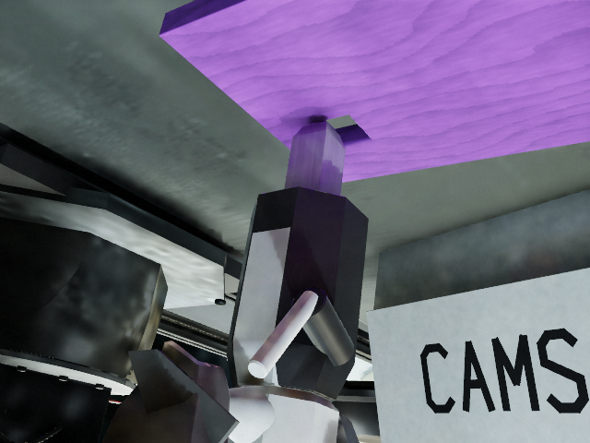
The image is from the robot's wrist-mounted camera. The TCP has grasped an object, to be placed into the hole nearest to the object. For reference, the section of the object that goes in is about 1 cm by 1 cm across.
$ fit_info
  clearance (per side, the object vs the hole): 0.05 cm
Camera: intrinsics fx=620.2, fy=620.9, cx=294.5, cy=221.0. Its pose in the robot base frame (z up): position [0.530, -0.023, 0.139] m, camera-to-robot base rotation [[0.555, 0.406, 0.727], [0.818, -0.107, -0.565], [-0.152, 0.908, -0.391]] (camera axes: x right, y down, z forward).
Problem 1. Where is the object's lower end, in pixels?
(321, 130)

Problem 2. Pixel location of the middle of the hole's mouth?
(340, 132)

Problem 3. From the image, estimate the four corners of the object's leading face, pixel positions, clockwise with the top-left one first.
(299, 125), (326, 118), (343, 135), (315, 142)

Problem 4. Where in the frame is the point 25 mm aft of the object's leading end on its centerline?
(308, 219)

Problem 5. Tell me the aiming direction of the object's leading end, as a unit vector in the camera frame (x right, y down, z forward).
[0.14, -0.89, 0.43]

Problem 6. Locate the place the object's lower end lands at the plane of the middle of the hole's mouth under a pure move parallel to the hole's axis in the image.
(322, 122)

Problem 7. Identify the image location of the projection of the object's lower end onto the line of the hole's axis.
(338, 141)

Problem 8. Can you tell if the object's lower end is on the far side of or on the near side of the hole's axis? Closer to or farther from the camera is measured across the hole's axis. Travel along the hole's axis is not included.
near side

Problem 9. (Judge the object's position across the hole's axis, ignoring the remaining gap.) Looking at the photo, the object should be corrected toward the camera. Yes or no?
No

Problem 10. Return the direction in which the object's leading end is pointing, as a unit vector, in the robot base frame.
[0.03, -0.04, -1.00]

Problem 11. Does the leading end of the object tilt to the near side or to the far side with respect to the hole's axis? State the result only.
far side

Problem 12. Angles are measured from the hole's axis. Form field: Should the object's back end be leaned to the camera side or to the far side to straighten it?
The back end should be leaned 2° to the far side.

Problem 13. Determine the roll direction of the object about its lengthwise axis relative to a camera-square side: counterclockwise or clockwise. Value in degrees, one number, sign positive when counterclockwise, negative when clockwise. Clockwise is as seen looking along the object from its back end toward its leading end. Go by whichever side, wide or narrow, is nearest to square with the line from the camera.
36

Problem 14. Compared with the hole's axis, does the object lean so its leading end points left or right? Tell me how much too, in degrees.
1 degree left

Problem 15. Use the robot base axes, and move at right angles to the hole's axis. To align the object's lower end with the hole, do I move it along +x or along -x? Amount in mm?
5.9 mm +x

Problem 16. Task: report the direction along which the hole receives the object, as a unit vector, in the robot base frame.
[0.00, 0.00, -1.00]
